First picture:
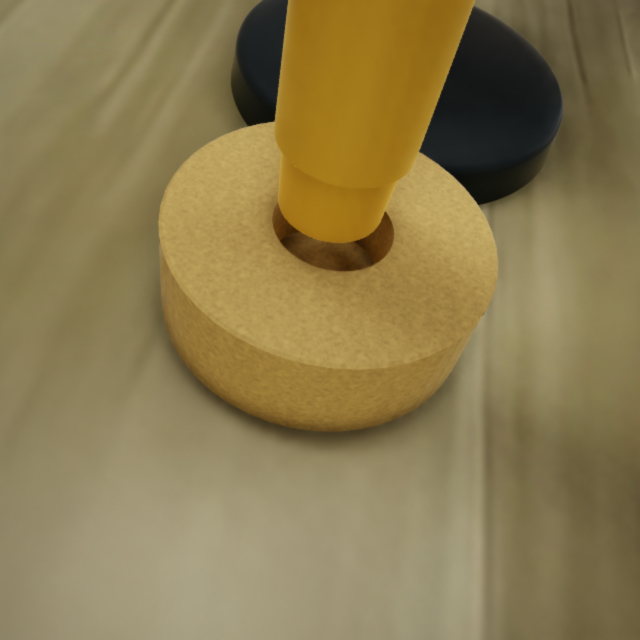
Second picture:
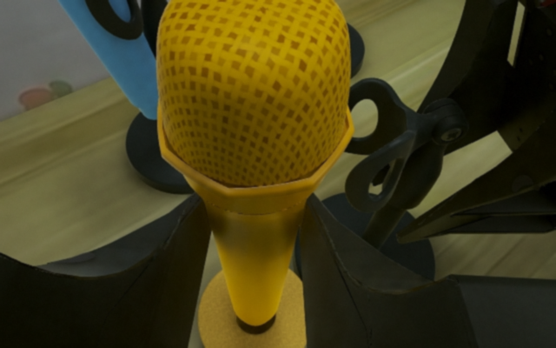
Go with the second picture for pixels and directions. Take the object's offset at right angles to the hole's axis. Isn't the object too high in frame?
Yes

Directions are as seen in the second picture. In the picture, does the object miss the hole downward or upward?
It misses upward in the picture.

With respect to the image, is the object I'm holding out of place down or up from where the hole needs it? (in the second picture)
up
